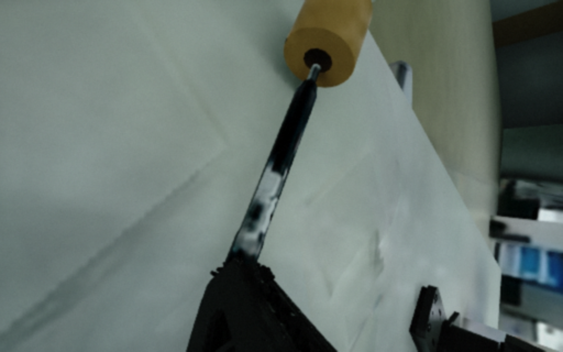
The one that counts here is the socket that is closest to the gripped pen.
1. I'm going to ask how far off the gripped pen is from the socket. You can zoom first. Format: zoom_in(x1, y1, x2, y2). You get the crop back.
zoom_in(270, 20, 380, 130)
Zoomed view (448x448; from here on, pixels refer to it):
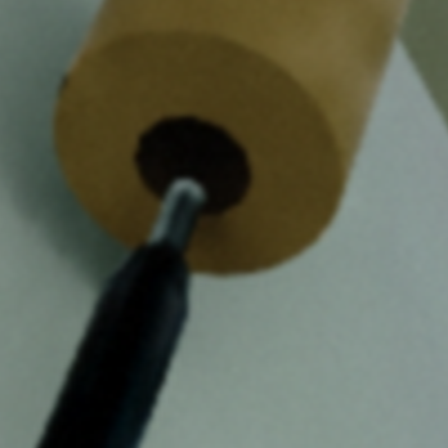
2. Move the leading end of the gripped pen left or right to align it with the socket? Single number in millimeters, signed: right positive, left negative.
-1
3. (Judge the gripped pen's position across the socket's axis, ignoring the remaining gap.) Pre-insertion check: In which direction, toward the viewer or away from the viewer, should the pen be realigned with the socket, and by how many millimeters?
Toward the viewer, 2 mm
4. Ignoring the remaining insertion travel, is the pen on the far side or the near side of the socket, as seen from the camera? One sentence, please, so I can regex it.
It is on the far side.
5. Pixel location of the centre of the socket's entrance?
[192, 168]
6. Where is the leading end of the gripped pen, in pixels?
[187, 195]
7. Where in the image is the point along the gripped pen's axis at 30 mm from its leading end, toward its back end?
[108, 398]
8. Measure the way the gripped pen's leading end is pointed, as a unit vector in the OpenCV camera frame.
[0.33, -0.89, 0.32]
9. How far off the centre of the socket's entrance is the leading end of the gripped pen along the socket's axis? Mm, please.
2 mm
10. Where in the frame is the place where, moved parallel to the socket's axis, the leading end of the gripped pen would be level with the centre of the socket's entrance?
[192, 180]
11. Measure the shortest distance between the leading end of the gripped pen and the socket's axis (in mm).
2 mm
